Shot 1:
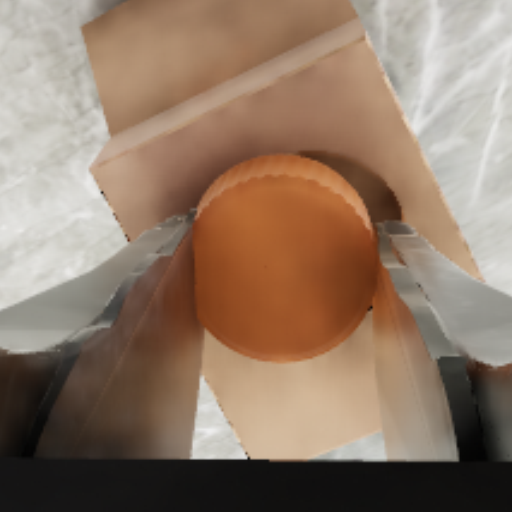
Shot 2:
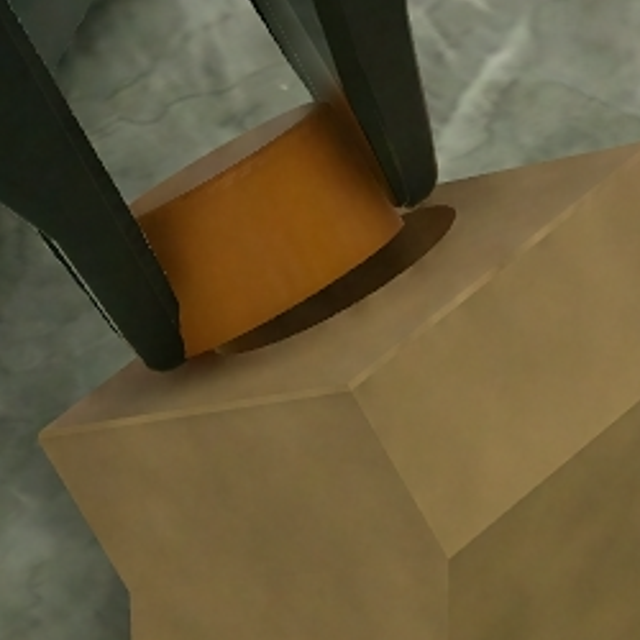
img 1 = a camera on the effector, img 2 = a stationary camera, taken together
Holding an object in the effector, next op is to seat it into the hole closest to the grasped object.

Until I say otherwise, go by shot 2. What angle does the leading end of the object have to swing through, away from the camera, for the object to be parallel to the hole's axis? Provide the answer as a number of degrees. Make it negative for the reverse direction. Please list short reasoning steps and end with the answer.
Leading end at (287, 289)
10 mm back along its center line: (239, 208)
If it were straight, that would be at (240, 208)
The difference has a component of 1.8 px farther from the camera
At about 1.93 px/mm, that's 1.8 / 1.93 = 0.9 mm
Its tail end leans asin(0.9 / 10) = 5° that way, so its leading end points closer to the camera
Answer: +5

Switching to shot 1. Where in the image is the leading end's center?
(280, 244)

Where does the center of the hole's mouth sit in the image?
(312, 241)

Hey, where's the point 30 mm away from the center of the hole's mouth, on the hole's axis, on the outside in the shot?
(314, 321)

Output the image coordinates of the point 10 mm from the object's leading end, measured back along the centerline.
(279, 261)

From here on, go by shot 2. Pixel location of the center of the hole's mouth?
(334, 279)

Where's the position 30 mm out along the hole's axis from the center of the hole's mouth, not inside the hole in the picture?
(192, 35)

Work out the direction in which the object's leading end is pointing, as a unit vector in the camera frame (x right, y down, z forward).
[0.50, 0.85, 0.16]

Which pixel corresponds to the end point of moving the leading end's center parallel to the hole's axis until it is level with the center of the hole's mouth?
(295, 302)

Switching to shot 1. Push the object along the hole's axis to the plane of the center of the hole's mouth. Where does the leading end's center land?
(280, 240)
